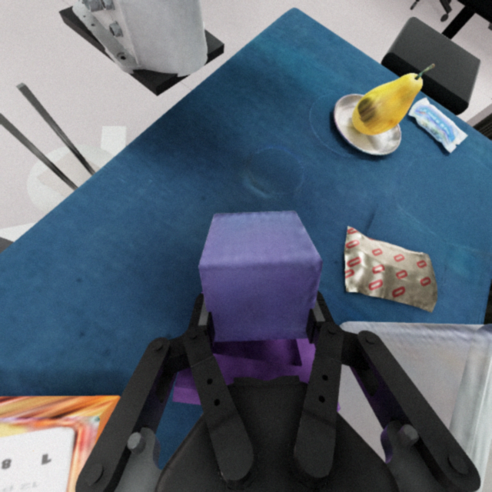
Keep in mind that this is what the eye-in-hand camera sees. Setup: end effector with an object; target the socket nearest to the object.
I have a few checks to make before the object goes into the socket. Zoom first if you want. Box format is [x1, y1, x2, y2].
[130, 210, 350, 430]
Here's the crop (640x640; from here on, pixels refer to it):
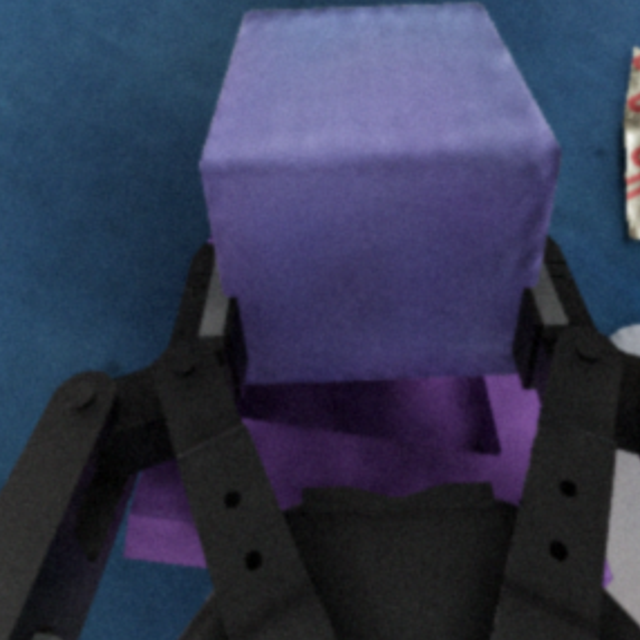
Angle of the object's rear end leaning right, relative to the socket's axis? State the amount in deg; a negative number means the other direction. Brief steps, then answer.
Leading end at (370, 272)
50 mm back along its center line: (369, 133)
If it were straight, that would be at (416, 130)
The difference has a component of 43.2 px left
At about 3.9 px/mm, that's 43.2 / 3.9 = 11.1 mm
Its rear end leans asin(11.1 / 50) = 13° that way, so its leading end points right
Final answer: -13
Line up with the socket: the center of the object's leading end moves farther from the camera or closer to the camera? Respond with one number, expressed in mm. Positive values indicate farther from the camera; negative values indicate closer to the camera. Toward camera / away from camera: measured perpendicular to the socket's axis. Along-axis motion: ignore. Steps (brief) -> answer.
Leading end at (370, 272), socket at (359, 317)
Gap along the axis ≈ 13.5 mm
Pushed straight in, it lands at (359, 304)
Its miss has a component of 12.2 px farther from the camera
Scale that way ≈ 2.42 px/mm
Offset = 12.2 / 2.42 = 5.0 mm
Final answer: -5.0
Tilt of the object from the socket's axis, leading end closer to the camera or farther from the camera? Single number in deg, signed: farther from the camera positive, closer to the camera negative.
+8
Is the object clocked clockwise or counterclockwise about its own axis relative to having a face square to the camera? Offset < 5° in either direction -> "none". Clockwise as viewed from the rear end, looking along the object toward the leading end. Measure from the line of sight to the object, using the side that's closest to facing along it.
none
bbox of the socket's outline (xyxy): [215, 216, 502, 456]
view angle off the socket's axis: 45°
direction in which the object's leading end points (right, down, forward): [0.03, 0.85, 0.53]
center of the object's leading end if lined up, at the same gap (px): (369, 284)
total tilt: 15°
